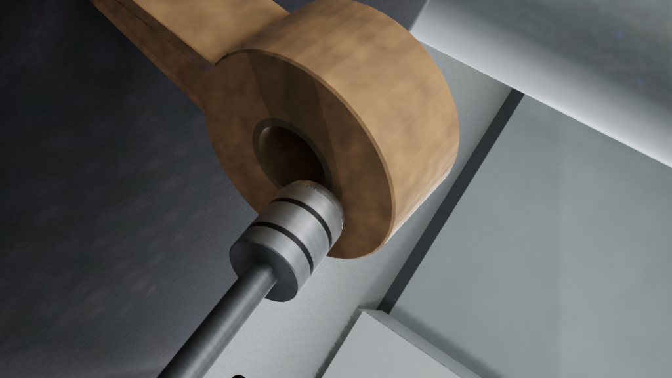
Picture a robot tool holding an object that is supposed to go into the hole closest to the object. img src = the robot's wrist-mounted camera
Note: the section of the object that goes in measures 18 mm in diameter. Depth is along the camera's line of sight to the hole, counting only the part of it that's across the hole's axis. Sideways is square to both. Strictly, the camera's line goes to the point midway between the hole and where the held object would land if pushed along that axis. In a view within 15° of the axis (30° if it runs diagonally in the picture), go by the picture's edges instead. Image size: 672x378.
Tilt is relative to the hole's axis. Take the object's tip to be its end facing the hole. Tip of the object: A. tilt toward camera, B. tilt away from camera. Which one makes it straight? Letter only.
A
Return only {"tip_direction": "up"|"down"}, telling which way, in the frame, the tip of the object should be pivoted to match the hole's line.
{"tip_direction": "down"}
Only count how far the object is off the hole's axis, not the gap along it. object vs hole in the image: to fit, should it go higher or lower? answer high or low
high
